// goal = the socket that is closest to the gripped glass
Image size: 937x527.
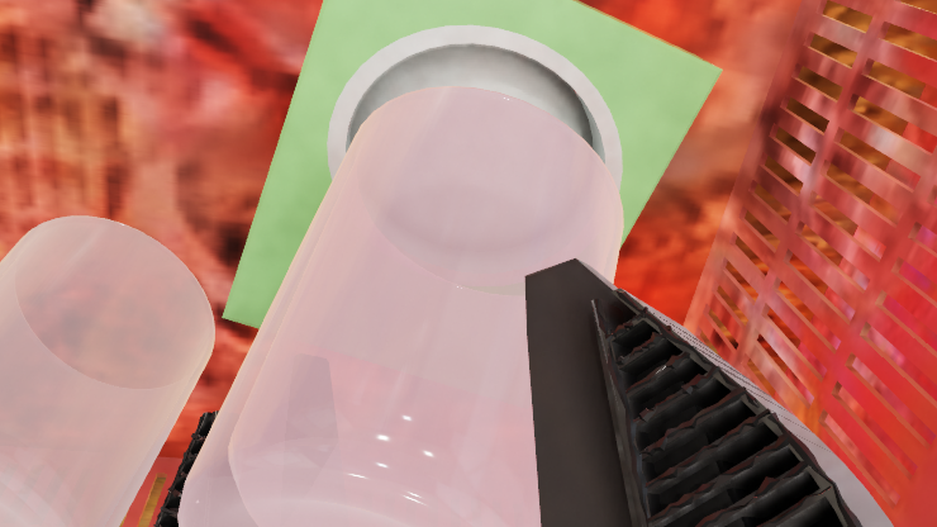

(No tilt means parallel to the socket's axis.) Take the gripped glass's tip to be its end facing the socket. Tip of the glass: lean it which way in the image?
Left
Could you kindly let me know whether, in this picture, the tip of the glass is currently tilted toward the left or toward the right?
The tip is tilted toward the right.
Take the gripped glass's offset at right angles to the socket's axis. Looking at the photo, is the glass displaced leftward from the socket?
Yes
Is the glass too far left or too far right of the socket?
left
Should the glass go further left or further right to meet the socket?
right
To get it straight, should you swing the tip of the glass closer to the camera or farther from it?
farther
